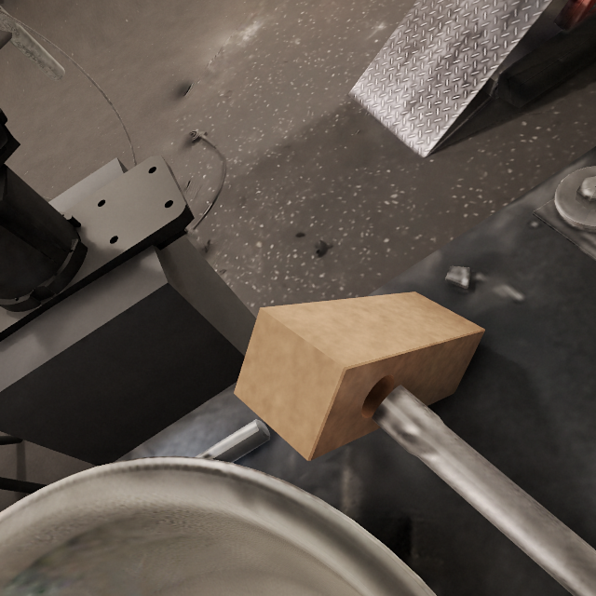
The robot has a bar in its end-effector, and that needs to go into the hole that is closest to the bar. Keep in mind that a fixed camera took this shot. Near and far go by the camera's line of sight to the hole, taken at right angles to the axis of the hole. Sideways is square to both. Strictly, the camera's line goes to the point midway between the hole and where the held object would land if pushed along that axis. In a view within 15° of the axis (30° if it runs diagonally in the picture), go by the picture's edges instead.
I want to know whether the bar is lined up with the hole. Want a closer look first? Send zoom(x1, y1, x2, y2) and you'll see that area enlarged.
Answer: zoom(310, 300, 560, 550)
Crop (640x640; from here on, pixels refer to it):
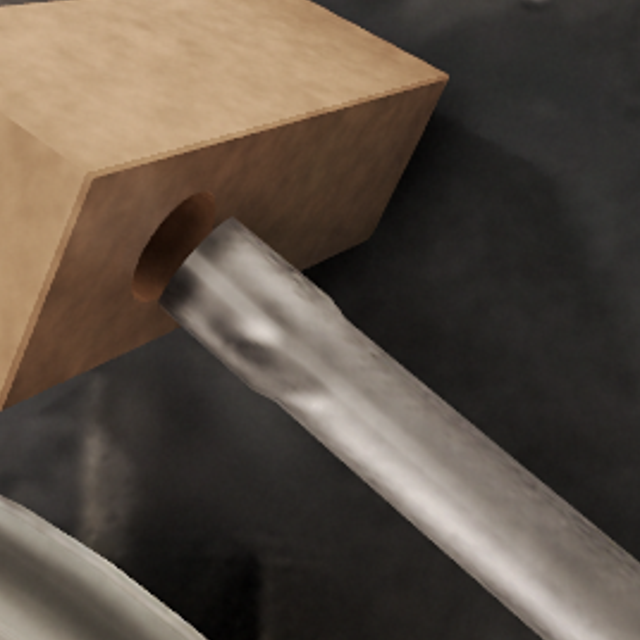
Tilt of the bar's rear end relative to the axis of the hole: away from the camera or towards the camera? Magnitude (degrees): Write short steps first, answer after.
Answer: If it were straight, the bar would be seen about 70° from end-on
It's seen about 81° from end-on
Its rear end leans 81 - 70 = 11° away from the camera, so its leading end points towards the camera
=> 11 degrees away
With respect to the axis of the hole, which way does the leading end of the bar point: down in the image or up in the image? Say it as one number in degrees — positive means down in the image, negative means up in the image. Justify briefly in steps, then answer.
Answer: Leading end at (196, 262)
30 mm back along its center line: (422, 458)
If it were straight, that would be at (436, 434)
The difference has a component of 27.3 px down in the image
At about 9.96 px/mm, that's 27.3 / 9.96 = 2.7 mm
Its rear end leans asin(2.7 / 30) = 5° that way, so its leading end points up in the image
=> -5
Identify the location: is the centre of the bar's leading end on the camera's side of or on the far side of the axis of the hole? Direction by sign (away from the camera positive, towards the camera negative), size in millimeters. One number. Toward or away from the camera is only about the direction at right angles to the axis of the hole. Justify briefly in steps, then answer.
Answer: Leading end at (196, 262), hole at (176, 249)
Gap along the axis ≈ 3.0 mm
Pushed straight in, it lands at (175, 247)
Its miss has a component of 1.8 px towards the camera
Scale that way ≈ 3.3 px/mm
Offset = 1.8 / 3.3 = 0.5 mm
=> -0.5
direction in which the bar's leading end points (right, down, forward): [-0.70, -0.59, 0.41]
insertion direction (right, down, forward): [-0.68, -0.45, 0.58]
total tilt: 13 degrees
